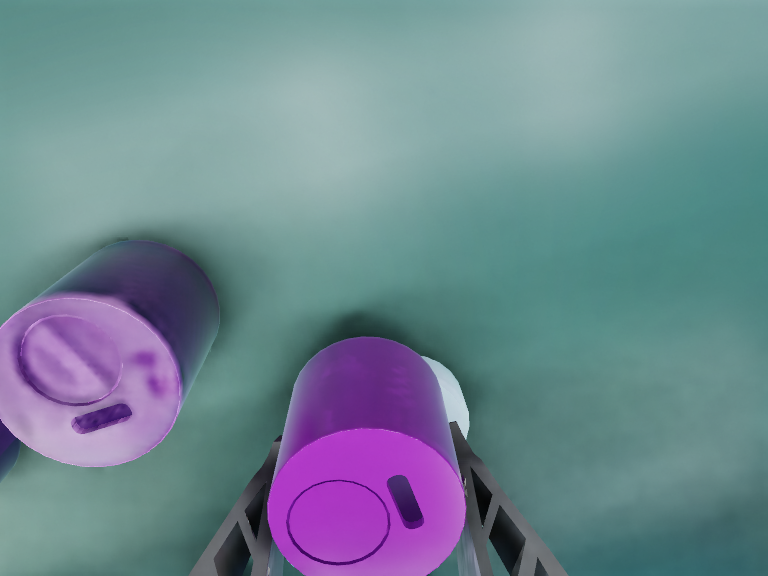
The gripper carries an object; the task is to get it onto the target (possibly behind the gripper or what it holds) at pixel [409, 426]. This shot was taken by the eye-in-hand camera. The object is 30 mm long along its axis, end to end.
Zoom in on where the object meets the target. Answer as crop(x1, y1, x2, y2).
crop(190, 160, 590, 560)
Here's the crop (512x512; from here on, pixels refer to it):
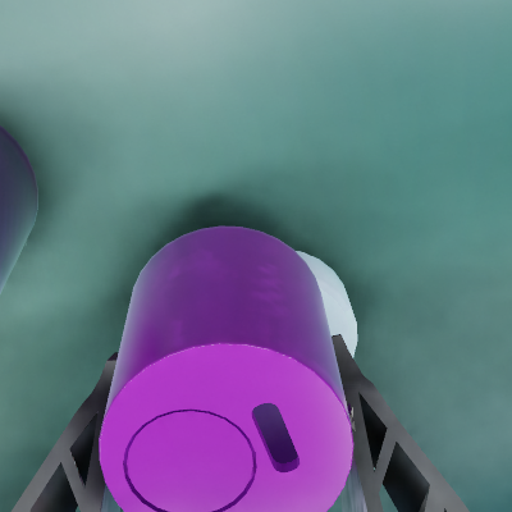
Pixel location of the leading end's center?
[226, 313]
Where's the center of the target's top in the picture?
[281, 341]
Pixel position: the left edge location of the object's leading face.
[130, 323]
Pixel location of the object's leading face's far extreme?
[236, 395]
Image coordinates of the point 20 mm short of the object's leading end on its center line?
[226, 398]
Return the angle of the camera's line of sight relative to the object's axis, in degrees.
29.6
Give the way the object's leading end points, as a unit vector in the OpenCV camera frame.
[-0.02, -0.33, 0.94]
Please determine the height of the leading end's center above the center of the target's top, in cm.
0.30
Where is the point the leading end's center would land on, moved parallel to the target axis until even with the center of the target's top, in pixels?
[226, 303]
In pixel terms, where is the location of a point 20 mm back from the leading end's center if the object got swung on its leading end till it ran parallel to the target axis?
[230, 399]
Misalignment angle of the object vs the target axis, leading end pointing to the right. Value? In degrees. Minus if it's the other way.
+1.4
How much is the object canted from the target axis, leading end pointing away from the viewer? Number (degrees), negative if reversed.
+0.6
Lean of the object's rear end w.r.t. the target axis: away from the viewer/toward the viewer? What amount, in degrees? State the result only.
0.6° toward
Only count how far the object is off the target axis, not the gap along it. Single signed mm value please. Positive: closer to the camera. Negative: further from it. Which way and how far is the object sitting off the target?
7.4
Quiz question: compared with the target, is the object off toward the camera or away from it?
Toward it
